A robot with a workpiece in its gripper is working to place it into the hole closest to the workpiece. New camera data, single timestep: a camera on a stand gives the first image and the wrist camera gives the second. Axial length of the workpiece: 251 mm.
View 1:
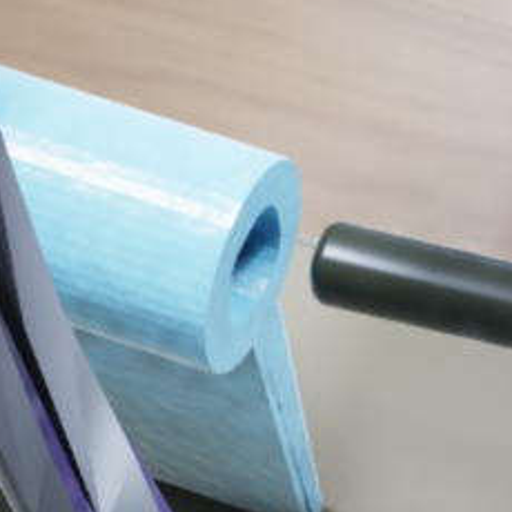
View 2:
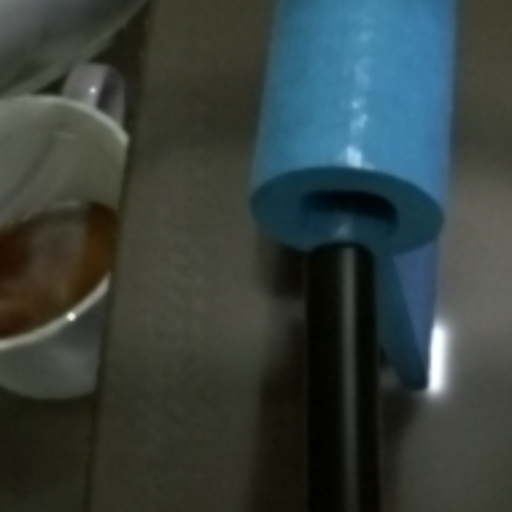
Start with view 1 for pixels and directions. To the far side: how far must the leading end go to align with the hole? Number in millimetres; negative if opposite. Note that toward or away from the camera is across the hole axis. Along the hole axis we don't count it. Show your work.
View 1: leading end at [317, 260], hole at [254, 266]
View 2: leading end at [340, 252], hole at [346, 215]
Let g be the gap along the axis, d the offset away from view 1's camera, and s the offset downward in view 1
s ≈ -2.6 mm
In view 1 it looks 5.7 mm out along the axis: 0.95 g + 0.3 d = 5.7
In view 2 it looks -0.3 mm across the axis (right is positive): 0.63 d - 0.78 s = -0.3
Solving: g = 7.2 mm, d = -3.7 mm
Answer: 3.7

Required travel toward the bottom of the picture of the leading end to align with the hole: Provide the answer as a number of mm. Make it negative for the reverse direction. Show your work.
Leading end at [317, 260], hole at [254, 266]
Gap along the axis ≈ 7.1 mm
Pushed straight in, it lands at [251, 238]
Its miss has a component of 26.0 px toward the top of the picture
Scale that way ≈ 10.04 px/mm
Offset = 26.0 / 10.04 = 2.6 mm
Answer: 2.6

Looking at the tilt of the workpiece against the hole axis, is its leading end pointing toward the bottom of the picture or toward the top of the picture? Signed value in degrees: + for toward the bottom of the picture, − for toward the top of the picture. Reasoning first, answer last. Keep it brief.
Leading end at [317, 260]
10 mm back along its center line: [414, 282]
If it were straight, that would be at [410, 290]
The difference has a component of 8.7 px toward the top of the picture
At about 10.2 px/mm, that's 8.7 / 10.2 = 0.9 mm
Its tail end leans asin(0.9 / 10) = 5° that way, so its leading end points toward the bottom of the picture
Answer: 5

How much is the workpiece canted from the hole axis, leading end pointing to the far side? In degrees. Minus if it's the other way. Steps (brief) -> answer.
Leading end at [317, 260]
10 mm back along its center line: [414, 282]
If it were straight, that would be at [410, 290]
The difference has a component of 1.5 px to the far side
At about 2.6 px/mm, that's 1.5 / 2.6 = 0.6 mm
Its tail end leans asin(0.6 / 10) = 3° that way, so its leading end points to the near side
Answer: -3
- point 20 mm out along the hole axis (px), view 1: [438, 327]
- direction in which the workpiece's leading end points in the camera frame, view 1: [-0.97, -0.22, 0.14]
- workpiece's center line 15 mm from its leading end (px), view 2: [342, 379]
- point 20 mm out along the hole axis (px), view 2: [331, 375]
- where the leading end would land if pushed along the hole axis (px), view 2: [345, 196]
